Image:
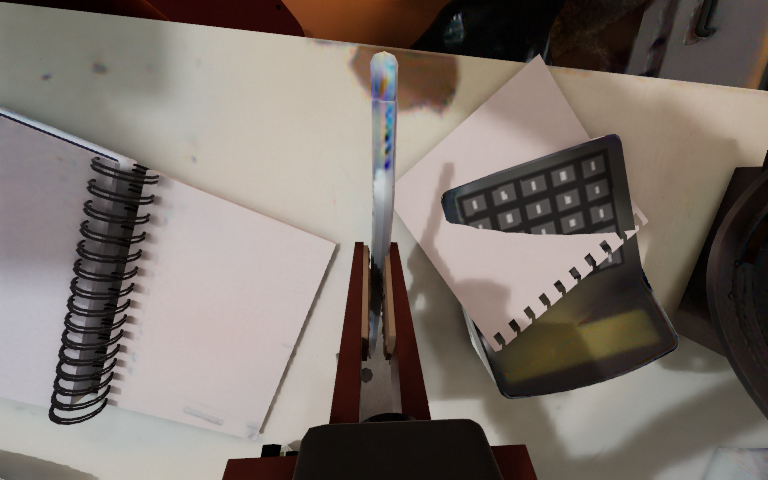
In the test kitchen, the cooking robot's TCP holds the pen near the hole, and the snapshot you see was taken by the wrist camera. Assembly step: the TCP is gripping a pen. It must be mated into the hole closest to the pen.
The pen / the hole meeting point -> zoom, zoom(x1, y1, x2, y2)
zoom(320, 310, 420, 410)
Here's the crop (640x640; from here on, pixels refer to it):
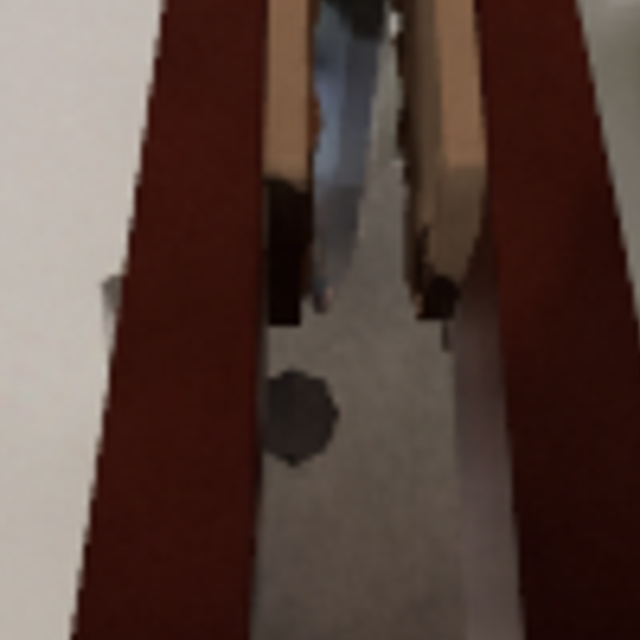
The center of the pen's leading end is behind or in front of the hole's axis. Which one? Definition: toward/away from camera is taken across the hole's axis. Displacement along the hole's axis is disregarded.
Behind
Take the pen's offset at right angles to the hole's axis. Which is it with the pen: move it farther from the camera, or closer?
Move it closer to the camera, 3.7 mm.
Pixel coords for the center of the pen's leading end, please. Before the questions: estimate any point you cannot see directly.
(321, 308)
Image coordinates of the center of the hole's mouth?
(293, 415)
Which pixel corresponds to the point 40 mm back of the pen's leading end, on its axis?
(334, 59)
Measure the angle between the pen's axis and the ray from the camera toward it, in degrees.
28 degrees
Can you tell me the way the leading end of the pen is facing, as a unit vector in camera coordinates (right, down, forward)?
[-0.06, 0.81, 0.58]
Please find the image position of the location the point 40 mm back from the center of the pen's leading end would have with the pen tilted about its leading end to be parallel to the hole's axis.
(336, 58)
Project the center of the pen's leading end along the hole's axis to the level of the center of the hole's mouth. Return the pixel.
(317, 379)
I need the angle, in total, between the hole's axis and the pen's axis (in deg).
0 degrees
